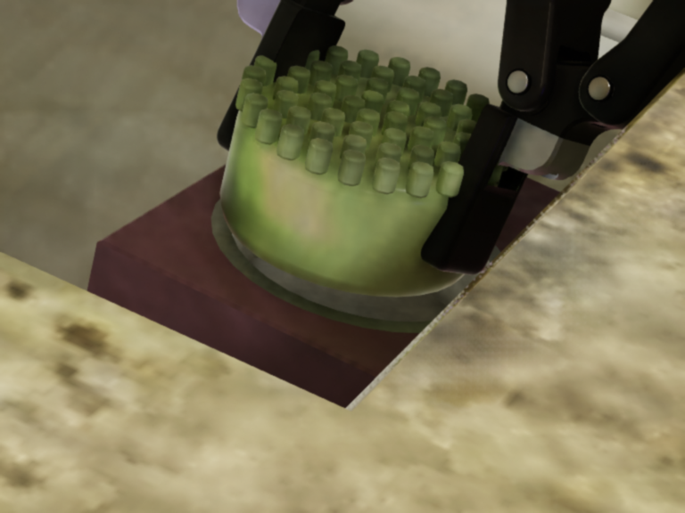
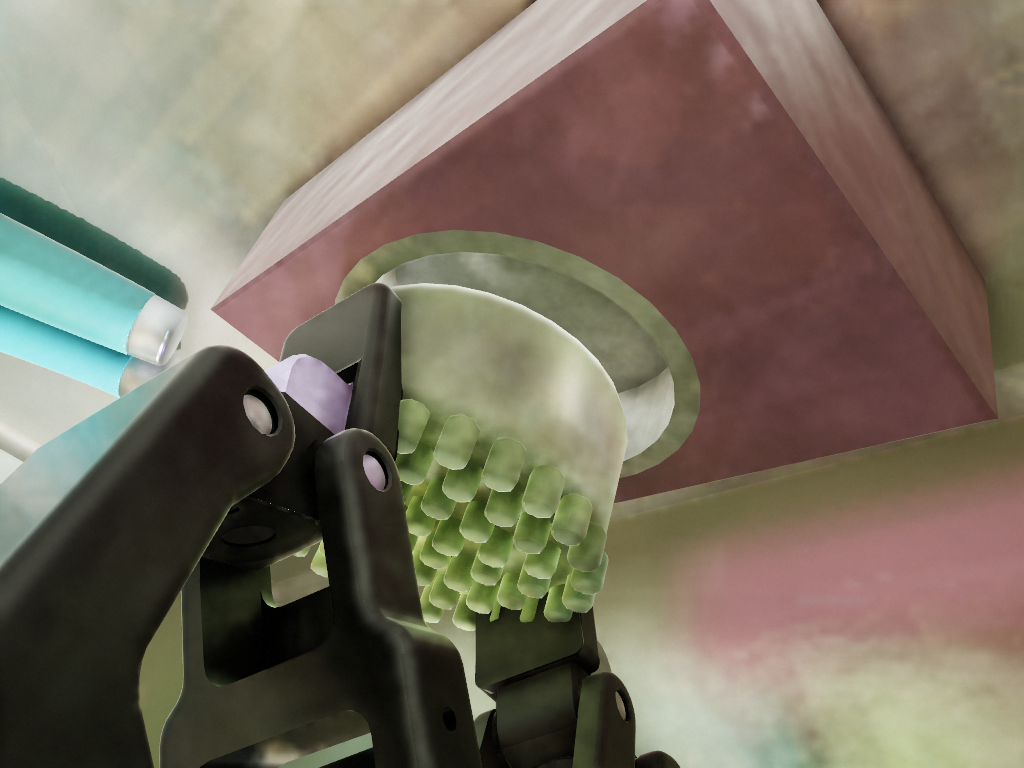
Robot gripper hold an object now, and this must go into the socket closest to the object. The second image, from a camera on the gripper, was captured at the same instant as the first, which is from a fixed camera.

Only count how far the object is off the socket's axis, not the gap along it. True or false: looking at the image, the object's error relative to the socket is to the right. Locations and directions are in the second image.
False
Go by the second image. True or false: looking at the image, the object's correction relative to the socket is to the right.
True
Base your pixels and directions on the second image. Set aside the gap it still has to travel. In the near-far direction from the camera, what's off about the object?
It's too far from the camera.
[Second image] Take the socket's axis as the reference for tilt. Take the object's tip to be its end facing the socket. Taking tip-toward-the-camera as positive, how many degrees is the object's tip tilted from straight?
-1.5 degrees
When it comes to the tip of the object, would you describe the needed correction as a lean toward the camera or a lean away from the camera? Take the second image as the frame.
Toward
